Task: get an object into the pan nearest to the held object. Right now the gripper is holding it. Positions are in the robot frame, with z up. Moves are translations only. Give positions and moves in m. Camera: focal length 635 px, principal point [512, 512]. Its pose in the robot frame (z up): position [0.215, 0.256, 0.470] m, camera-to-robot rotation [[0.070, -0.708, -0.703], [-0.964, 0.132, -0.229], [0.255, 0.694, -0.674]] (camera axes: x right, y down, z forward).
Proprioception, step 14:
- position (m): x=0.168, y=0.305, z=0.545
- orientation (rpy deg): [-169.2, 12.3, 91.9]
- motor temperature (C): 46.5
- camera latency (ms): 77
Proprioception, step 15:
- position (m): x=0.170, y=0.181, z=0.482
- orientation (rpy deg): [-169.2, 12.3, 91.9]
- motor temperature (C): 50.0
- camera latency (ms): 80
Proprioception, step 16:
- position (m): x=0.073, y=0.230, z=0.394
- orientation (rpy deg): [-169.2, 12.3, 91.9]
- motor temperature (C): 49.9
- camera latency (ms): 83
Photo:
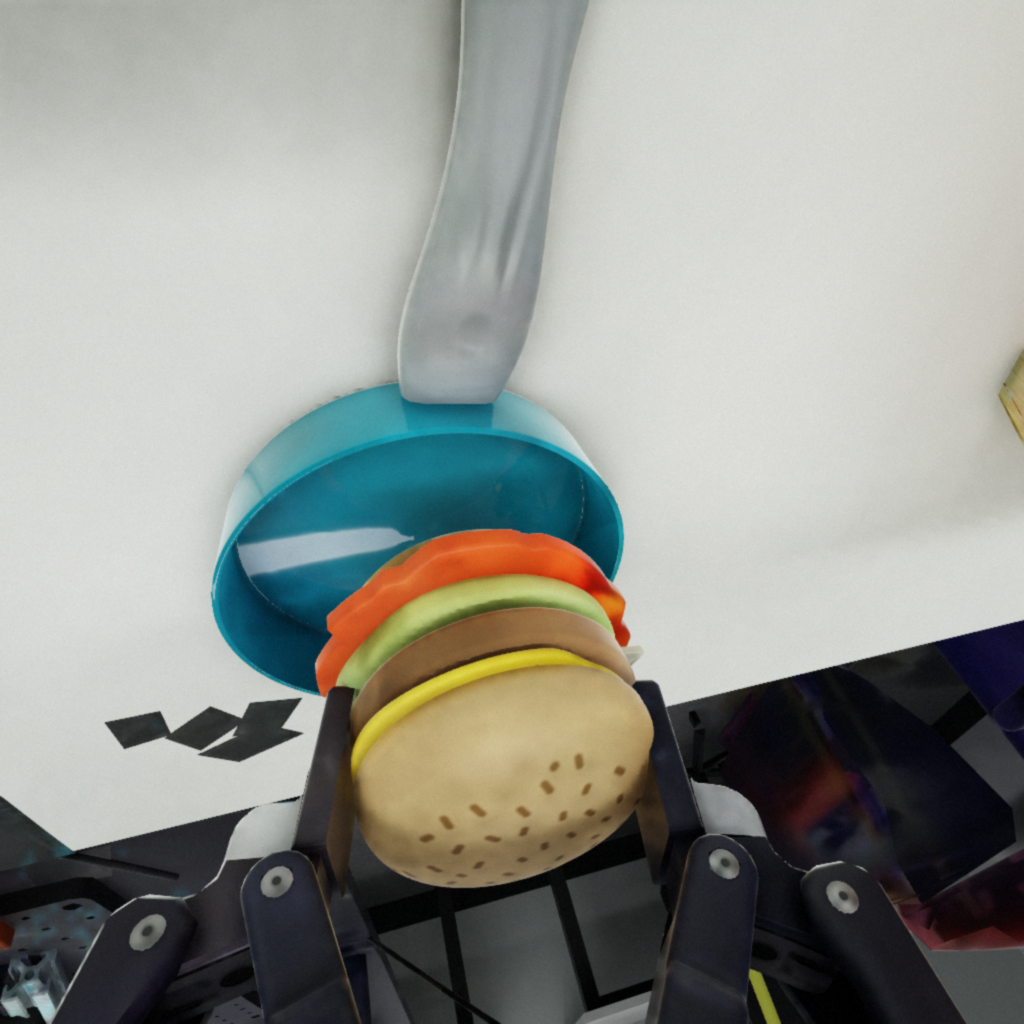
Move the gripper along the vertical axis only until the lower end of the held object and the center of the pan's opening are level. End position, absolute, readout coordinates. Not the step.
x=0.073, y=0.230, z=0.385
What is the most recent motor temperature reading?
49.9 C
